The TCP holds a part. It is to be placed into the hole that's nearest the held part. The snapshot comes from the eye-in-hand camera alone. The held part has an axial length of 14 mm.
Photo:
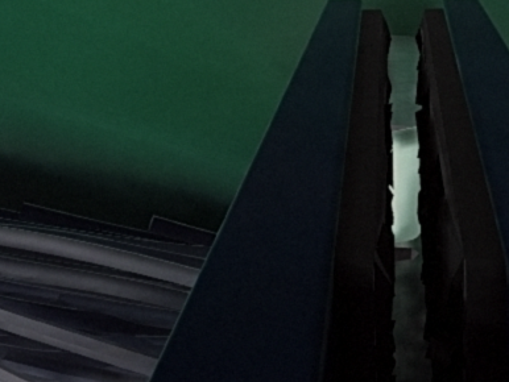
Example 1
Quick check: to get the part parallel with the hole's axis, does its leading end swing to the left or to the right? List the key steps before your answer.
Leading end at (402, 244)
10 mm back along its center line: (403, 163)
If it were straight, that would be at (408, 164)
The difference has a component of 5.1 px to the left
At about 9.08 px/mm, that's 5.1 / 9.08 = 0.6 mm
Its tail end leans asin(0.6 / 10) = 3° that way, so its leading end points to the right
Final answer: Left
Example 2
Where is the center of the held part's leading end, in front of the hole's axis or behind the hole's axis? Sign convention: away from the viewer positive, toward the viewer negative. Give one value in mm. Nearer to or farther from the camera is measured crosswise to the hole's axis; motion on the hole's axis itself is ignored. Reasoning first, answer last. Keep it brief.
Leading end at (402, 244), hole at (396, 253)
Gap along the axis ≈ 0.1 mm
Pushed straight in, it lands at (402, 245)
Its miss has a component of 8.7 px away from the viewer
Scale that way ≈ 4.26 px/mm
Offset = 8.7 / 4.26 = 2.0 mm
Final answer: 2.0
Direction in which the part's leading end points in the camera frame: [0.00, 0.95, 0.32]
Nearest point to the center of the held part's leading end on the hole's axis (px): (396, 253)
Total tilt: 3°
